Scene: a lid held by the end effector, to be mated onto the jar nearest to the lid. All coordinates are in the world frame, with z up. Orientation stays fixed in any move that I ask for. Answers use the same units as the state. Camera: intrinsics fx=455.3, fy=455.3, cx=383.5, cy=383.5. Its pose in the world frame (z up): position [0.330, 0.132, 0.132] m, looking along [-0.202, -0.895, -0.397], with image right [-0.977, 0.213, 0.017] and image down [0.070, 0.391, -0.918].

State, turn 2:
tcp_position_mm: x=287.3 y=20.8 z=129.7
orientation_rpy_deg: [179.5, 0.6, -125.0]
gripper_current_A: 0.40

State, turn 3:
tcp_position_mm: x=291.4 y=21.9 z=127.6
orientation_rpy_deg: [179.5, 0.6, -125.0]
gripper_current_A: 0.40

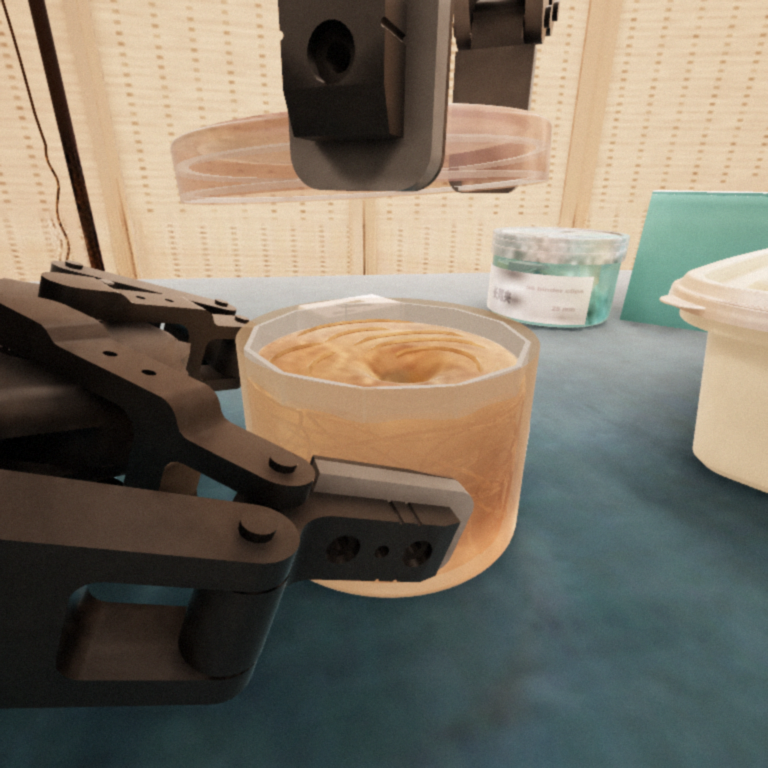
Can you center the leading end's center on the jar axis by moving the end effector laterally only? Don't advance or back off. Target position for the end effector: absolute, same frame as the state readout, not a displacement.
x=285.1 y=22.0 z=127.6
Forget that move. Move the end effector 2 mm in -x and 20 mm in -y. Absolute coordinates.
x=289.4 y=1.9 z=127.6
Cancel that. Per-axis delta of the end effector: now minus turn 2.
x=4.1 y=1.1 z=-2.1
